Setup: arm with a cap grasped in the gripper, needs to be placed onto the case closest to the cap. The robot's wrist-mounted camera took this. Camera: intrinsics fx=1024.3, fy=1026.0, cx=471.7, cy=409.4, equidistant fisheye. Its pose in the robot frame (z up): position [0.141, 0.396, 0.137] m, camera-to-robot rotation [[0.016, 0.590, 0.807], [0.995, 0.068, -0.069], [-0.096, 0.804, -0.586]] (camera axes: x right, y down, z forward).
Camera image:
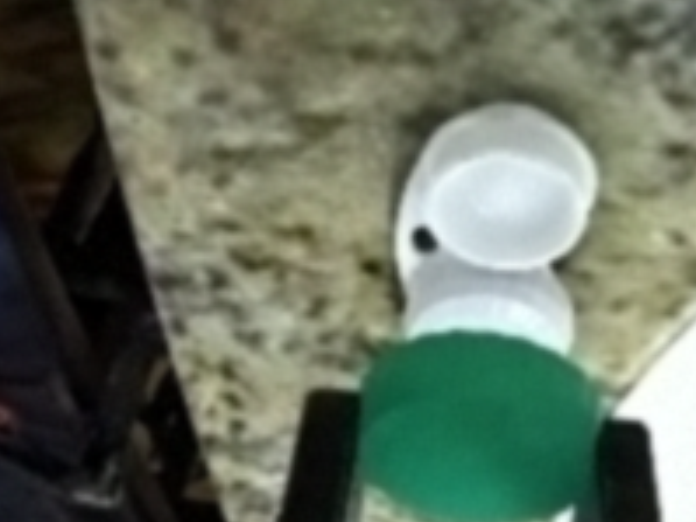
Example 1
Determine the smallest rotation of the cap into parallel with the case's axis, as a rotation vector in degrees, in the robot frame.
[-1, 1, 0]

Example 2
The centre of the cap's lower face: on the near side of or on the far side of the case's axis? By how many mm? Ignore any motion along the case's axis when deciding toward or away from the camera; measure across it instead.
near side, 8.3 mm

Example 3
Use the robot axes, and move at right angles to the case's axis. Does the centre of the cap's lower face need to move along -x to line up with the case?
no

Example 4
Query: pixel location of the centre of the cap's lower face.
[481, 410]

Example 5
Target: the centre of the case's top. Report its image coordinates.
[503, 212]

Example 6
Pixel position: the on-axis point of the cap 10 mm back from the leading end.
[473, 476]

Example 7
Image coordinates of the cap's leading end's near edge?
[491, 328]

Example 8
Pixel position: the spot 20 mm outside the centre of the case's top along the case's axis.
[493, 303]

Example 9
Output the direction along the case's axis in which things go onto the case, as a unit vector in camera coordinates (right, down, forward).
[0.10, -0.80, 0.59]

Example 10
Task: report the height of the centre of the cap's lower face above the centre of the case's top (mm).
45.8 mm

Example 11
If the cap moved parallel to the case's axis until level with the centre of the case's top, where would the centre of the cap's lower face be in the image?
[508, 174]
